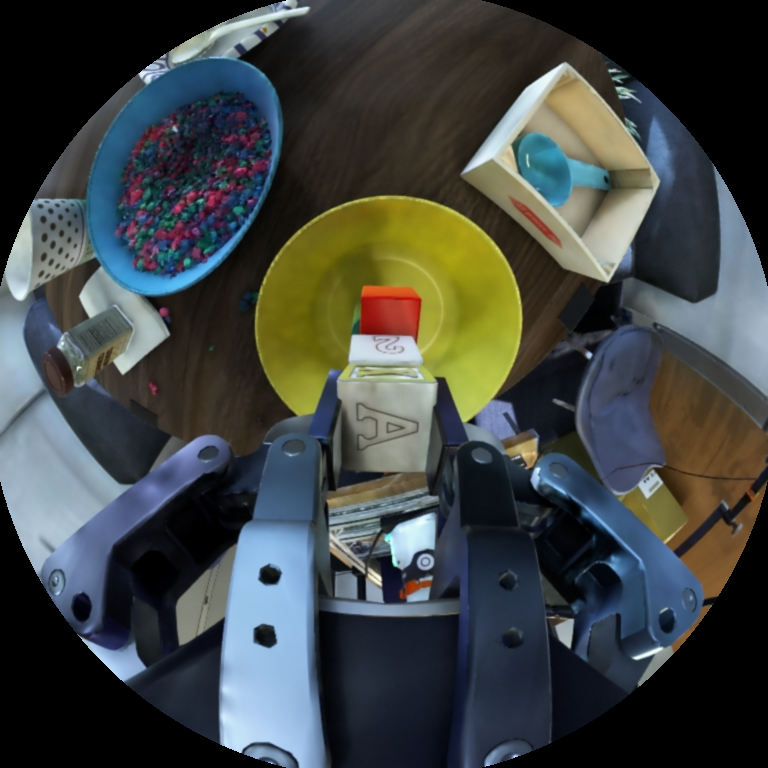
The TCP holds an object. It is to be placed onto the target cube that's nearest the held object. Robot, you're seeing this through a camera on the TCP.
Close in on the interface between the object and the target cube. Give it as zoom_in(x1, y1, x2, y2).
zoom_in(300, 330, 470, 500)
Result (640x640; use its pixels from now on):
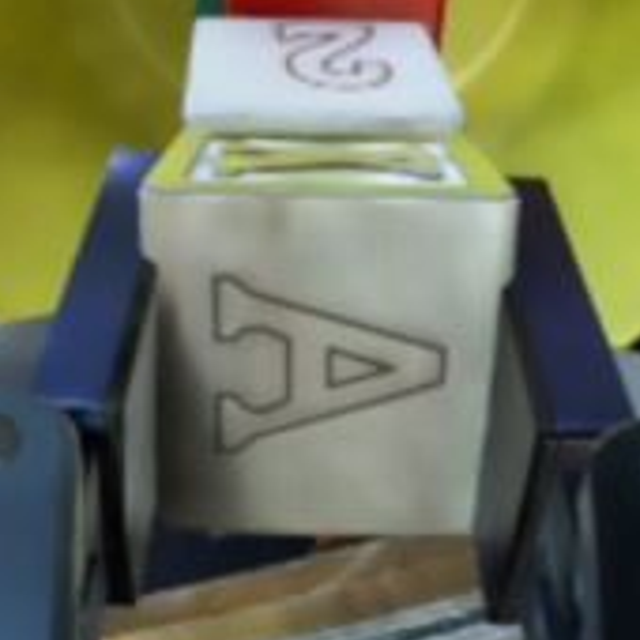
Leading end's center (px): (321, 269)
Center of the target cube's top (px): (318, 234)
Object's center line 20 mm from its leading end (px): (324, 337)
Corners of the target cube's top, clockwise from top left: (179, 112), (469, 119), (437, 338), (184, 337)
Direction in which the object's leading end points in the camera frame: [-0.01, -0.24, 0.97]
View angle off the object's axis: 18°
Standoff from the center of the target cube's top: 6 mm
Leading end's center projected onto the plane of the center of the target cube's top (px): (318, 237)
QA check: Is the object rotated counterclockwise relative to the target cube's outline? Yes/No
Yes
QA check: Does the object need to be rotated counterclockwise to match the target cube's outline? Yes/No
No
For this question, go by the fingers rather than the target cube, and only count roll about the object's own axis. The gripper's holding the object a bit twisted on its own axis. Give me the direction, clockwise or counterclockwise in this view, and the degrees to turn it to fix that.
Clockwise, 3°
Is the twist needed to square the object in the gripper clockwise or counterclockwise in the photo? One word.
clockwise
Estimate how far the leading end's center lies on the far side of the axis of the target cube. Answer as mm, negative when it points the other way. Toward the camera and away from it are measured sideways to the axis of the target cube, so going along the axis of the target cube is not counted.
0
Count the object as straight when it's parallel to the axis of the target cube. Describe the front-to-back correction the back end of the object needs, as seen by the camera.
Leaning away from the camera
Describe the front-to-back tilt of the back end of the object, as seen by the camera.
Leaning toward the camera
